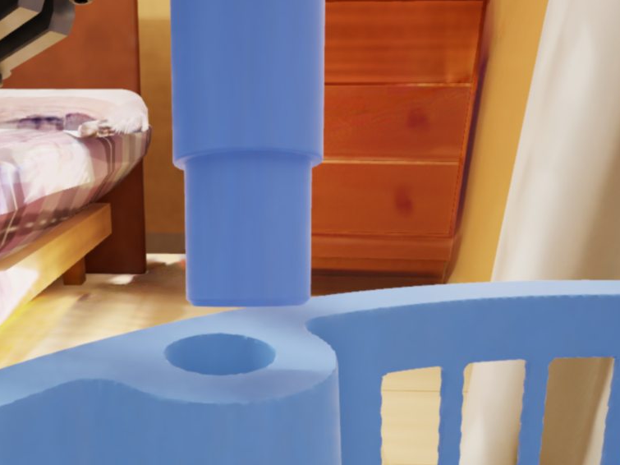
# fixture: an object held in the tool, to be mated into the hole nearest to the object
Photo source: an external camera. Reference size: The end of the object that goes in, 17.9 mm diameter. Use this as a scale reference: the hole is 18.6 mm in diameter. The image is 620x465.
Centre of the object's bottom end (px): x=248, y=305
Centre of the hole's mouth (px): x=220, y=352
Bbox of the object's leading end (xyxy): [186, 303, 309, 307]
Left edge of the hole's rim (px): x=164, y=351
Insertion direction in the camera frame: [0.00, 0.92, 0.39]
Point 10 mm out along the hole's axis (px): x=220, y=295
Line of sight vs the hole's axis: 68°
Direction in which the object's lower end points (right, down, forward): [0.01, 0.99, 0.12]
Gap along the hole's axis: 11.9 mm
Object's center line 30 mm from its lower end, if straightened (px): x=254, y=80
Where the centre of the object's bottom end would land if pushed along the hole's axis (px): x=246, y=379
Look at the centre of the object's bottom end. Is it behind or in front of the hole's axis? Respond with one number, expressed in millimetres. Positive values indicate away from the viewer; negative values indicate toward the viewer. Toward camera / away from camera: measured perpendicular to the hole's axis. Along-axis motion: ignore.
-11.1
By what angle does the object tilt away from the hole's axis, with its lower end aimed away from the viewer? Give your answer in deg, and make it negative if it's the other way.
-16
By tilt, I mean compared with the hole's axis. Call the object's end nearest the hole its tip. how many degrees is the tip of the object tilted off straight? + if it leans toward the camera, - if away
+16°
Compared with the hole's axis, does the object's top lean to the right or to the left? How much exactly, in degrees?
Left, 1°
